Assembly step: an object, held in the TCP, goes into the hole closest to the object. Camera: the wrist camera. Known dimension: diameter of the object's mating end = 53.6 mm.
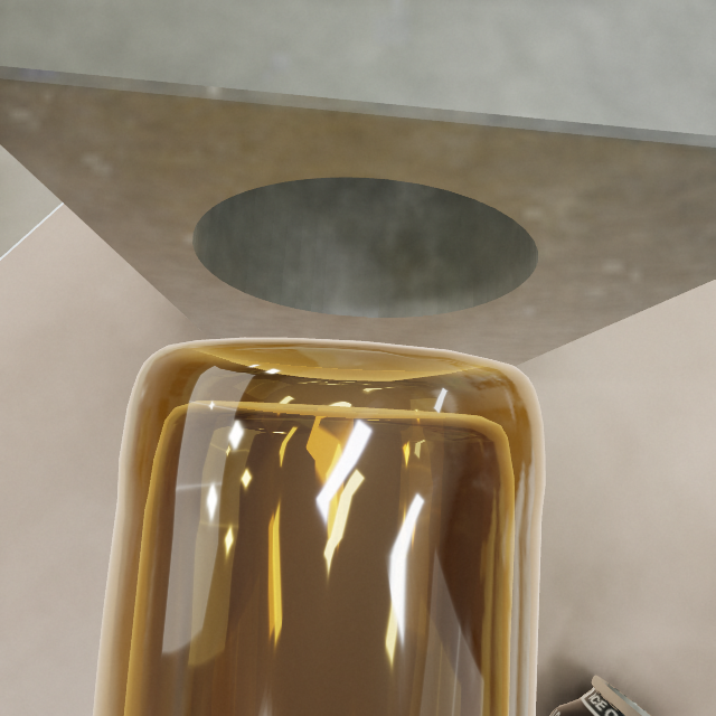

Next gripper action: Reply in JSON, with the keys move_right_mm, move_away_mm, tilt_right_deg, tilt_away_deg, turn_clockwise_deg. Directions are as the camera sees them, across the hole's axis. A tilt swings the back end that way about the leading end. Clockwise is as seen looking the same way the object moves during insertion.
{"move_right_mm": 2.4, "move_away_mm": 9.3, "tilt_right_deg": 0, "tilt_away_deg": -6, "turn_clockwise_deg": 0}

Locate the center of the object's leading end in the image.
(341,358)

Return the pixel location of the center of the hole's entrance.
(362,271)

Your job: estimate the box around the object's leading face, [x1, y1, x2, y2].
[156, 330, 524, 372]

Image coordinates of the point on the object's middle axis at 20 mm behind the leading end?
(332,503)

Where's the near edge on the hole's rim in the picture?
(372,178)

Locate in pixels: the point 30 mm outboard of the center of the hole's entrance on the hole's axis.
(351,454)

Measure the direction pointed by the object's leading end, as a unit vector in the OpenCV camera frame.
[0.06, -0.99, 0.09]

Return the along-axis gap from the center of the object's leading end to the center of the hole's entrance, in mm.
16.8 mm

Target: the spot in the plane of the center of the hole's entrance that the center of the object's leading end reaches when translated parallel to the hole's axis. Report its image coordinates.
(348,247)

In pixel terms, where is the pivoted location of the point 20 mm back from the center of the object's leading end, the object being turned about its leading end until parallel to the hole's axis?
(331,506)
